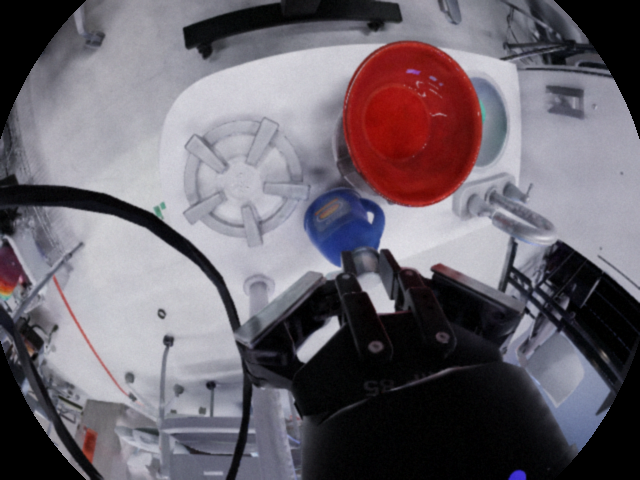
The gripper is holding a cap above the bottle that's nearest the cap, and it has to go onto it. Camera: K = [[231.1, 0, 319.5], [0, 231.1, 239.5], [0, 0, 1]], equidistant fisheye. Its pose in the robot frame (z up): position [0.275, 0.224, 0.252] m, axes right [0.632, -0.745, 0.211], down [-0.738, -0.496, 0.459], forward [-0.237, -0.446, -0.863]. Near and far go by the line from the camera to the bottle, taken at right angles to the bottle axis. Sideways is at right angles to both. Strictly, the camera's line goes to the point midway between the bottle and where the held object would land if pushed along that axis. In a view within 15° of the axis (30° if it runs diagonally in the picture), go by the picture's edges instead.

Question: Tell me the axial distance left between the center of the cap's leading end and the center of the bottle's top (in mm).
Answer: 11 mm
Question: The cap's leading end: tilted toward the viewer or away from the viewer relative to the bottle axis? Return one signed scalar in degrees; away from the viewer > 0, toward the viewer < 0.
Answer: -1
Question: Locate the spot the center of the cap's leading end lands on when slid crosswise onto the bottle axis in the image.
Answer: (363, 261)
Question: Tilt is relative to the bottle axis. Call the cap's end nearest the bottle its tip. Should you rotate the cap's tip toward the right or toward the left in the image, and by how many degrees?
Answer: Toward the left, 16°
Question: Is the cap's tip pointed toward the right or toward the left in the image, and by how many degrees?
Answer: Toward the right, 16°
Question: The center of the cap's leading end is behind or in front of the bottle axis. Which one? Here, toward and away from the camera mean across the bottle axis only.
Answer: In front
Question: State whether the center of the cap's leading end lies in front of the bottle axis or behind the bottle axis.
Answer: In front
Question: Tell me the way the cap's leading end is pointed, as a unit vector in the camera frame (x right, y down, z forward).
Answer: [0.01, -0.61, 0.79]
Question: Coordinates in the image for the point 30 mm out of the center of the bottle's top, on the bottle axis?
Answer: (373, 274)
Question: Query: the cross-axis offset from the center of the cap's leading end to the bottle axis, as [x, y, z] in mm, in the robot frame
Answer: [-1.2, -2.0, 0.0]
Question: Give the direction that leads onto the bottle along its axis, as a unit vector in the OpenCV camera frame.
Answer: [-0.21, -0.46, 0.86]
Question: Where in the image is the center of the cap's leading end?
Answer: (363, 258)
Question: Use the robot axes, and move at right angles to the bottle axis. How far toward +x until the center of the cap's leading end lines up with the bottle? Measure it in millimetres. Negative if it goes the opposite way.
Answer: -1
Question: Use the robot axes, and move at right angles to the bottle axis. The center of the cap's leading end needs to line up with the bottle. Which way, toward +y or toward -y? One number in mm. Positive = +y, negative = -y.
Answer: -2
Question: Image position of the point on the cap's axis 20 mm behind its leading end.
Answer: (366, 277)
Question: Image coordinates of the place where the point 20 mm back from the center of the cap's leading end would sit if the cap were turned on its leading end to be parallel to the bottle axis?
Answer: (373, 273)
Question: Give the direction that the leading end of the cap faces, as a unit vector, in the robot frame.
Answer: [0.26, -0.06, -0.96]
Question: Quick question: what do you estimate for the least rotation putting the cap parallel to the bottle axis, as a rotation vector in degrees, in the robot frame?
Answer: [3, 15, 0]
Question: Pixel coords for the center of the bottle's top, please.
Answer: (358, 253)
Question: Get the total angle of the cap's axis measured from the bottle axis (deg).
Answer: 16°
